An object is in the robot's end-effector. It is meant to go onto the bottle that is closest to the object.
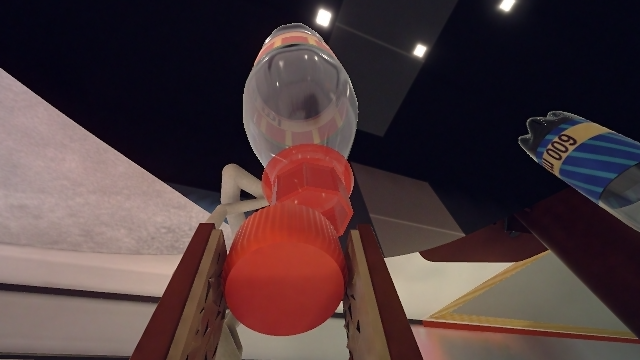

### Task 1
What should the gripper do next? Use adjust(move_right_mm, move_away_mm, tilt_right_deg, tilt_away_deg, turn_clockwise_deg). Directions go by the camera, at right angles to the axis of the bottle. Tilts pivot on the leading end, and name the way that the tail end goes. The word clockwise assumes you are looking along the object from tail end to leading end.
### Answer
adjust(7.7, -5.7, -1, 17, 0)
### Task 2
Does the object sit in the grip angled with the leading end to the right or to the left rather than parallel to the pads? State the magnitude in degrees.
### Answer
left, 1 degree
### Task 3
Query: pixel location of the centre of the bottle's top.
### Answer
(311, 218)
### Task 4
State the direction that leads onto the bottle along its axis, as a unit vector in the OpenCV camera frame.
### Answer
[-0.10, -0.59, 0.80]
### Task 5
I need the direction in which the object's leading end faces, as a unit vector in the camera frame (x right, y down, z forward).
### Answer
[-0.11, -0.33, 0.94]
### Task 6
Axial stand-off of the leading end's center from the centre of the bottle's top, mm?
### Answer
6.6 mm
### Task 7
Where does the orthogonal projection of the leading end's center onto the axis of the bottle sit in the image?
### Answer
(313, 236)
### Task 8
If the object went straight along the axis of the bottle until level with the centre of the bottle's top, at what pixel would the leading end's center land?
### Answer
(286, 233)
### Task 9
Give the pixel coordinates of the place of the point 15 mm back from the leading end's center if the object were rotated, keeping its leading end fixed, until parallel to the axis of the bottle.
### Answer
(286, 301)
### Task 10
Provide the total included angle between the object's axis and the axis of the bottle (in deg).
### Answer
17 degrees
